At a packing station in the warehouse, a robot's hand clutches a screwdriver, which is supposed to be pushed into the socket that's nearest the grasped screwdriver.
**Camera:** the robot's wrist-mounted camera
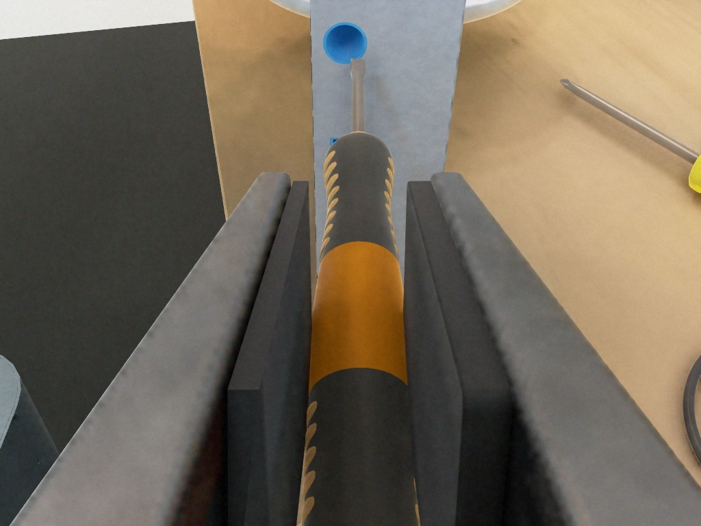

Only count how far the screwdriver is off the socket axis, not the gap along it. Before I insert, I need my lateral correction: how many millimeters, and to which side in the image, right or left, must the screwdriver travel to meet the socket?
3.2 mm, left
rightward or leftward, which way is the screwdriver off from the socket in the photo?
rightward
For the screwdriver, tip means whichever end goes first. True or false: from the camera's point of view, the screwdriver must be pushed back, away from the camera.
True
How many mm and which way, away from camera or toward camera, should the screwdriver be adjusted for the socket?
2.8 mm away from the camera.
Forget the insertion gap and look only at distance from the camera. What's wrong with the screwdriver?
Too close to the camera.
